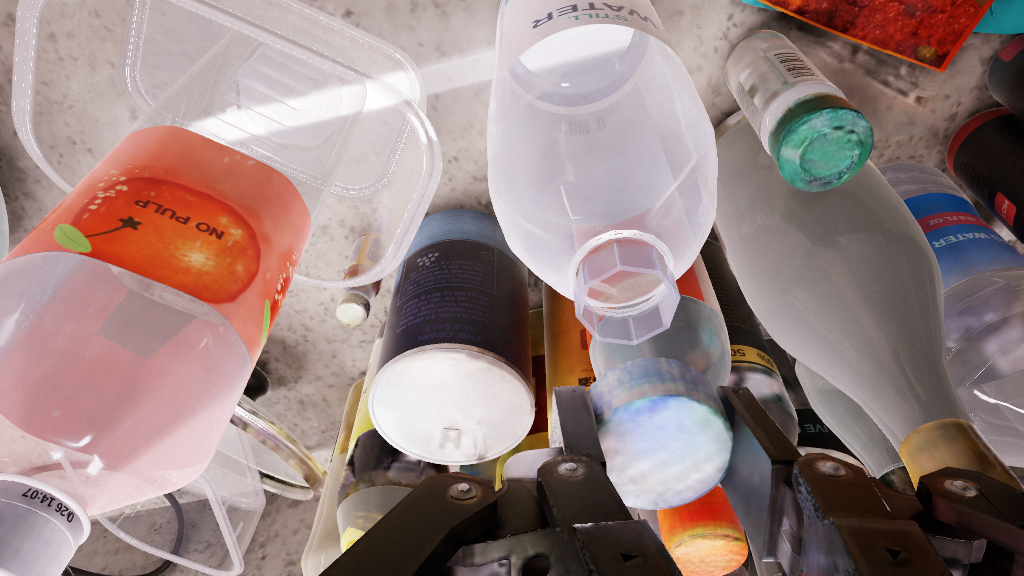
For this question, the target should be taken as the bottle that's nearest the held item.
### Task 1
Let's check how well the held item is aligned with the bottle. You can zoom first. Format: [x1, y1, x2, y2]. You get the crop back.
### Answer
[500, 206, 870, 576]
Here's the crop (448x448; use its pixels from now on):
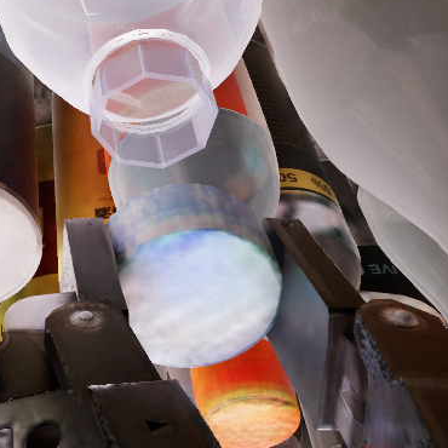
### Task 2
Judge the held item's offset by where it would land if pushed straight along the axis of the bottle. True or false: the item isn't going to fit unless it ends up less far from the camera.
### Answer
True
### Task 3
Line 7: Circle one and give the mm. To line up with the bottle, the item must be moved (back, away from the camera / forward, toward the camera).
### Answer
Forward, toward the camera, 6.2 mm
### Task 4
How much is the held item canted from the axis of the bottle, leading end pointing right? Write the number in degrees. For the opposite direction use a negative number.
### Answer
-3
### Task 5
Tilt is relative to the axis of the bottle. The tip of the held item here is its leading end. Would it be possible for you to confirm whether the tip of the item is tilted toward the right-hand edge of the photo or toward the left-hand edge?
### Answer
It is tilted toward the left-hand edge.
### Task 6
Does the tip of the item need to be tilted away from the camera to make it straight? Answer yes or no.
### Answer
no
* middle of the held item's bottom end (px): (179, 254)
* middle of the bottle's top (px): (154, 122)
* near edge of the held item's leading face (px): (164, 183)
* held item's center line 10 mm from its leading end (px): (189, 287)
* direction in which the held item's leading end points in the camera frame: [0.00, -0.46, 0.89]
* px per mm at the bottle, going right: 4.6
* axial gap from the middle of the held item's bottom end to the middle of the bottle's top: 33.1 mm
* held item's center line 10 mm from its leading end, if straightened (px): (187, 294)
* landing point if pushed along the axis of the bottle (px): (157, 143)
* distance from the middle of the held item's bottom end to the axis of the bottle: 6.2 mm
